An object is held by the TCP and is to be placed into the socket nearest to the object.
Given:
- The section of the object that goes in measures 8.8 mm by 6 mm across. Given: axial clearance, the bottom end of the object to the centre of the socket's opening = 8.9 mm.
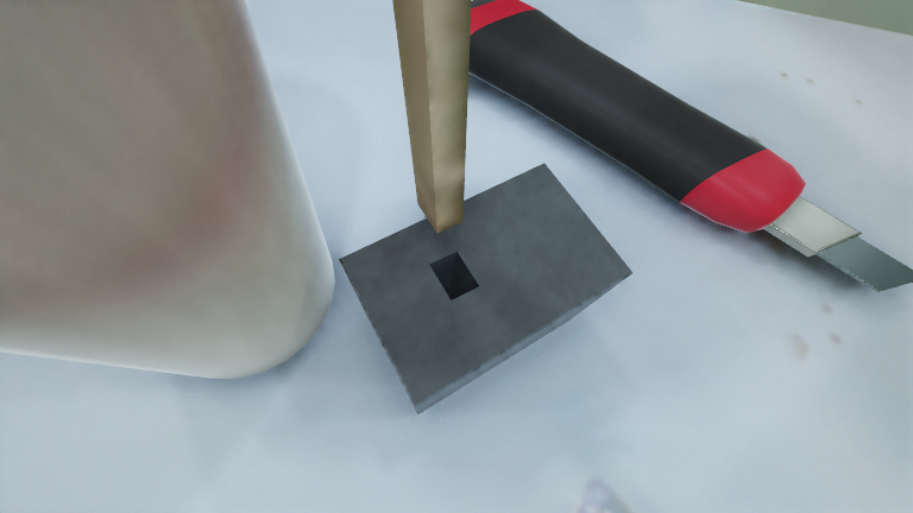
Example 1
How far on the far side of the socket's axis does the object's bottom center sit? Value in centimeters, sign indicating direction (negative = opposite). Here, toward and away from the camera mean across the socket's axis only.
1.0
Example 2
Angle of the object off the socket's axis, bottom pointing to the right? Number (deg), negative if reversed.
5
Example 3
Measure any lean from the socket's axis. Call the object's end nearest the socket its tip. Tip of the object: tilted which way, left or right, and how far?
5° to the right
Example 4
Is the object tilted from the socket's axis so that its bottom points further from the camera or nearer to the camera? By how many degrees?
Nearer, 7°
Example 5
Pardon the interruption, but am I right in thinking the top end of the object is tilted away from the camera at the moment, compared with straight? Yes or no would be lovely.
Yes
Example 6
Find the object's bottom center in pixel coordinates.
(440, 213)
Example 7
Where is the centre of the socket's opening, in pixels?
(454, 275)
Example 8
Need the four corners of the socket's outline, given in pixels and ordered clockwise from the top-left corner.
(429, 264), (456, 250), (479, 286), (451, 301)
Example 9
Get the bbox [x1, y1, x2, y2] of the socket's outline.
[429, 250, 479, 301]
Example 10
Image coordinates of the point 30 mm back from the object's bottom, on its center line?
(434, 84)
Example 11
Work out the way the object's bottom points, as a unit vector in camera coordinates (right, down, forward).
[-0.01, 0.52, 0.86]
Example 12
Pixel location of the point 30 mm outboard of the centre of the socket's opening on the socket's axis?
(469, 202)
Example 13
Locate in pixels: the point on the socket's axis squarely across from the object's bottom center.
(457, 258)
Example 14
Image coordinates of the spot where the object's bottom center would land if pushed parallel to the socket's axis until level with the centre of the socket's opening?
(438, 233)
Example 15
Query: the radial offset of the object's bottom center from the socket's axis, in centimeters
1.1 cm
